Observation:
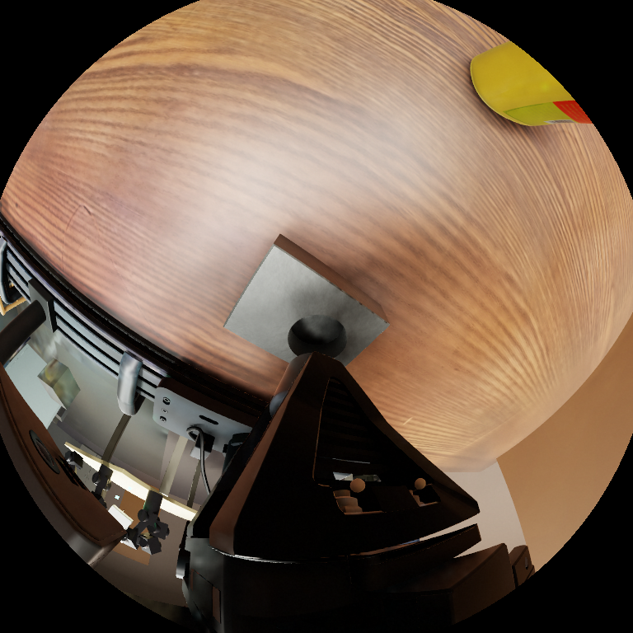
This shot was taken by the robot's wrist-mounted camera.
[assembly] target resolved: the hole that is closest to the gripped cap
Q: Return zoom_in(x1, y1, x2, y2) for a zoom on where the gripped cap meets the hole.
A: zoom_in(240, 260, 400, 420)
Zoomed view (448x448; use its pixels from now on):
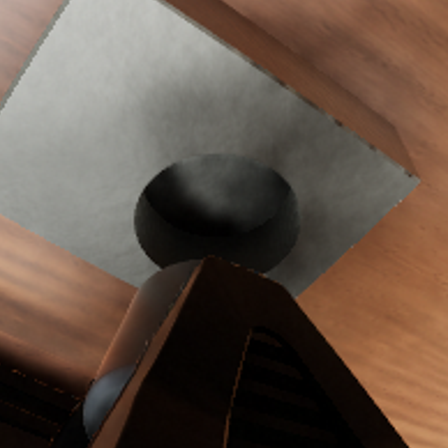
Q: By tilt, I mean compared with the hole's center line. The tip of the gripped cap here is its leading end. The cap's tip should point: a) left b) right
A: a
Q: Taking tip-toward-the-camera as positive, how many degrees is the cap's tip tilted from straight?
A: -8 degrees
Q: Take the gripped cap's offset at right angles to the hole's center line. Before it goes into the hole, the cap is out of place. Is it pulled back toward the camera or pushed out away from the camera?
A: Pushed out
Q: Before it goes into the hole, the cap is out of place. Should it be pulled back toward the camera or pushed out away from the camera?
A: Pulled back
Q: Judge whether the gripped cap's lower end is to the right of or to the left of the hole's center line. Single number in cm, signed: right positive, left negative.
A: -0.05
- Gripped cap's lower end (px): [217, 335]
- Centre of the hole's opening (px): [217, 224]
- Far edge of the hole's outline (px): [219, 285]
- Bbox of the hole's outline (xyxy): [133, 153, 300, 285]
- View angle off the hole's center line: 38 deg
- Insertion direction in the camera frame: [-0.01, -0.53, 0.85]
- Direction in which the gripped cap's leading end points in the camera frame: [0.20, -0.41, 0.89]
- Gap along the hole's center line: 2.32 cm
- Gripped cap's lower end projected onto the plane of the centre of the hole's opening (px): [215, 251]
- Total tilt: 14 deg
